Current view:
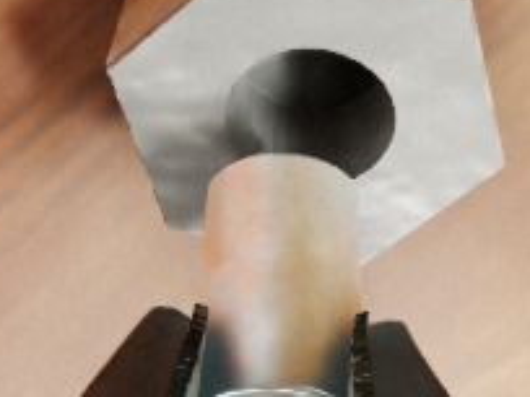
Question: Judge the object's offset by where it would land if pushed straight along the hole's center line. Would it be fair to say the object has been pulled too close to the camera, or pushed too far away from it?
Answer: pushed

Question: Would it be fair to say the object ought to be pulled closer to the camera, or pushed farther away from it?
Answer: pulled

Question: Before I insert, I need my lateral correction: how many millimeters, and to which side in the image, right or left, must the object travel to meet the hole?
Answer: 2 mm, right

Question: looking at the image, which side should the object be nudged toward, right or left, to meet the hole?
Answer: right

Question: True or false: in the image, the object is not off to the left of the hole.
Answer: False

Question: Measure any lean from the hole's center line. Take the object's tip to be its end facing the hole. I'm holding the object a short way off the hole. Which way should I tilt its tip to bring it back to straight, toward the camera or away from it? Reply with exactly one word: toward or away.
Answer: away

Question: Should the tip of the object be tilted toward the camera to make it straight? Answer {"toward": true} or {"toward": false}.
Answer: {"toward": false}

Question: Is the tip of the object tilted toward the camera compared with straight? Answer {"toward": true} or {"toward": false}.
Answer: {"toward": true}
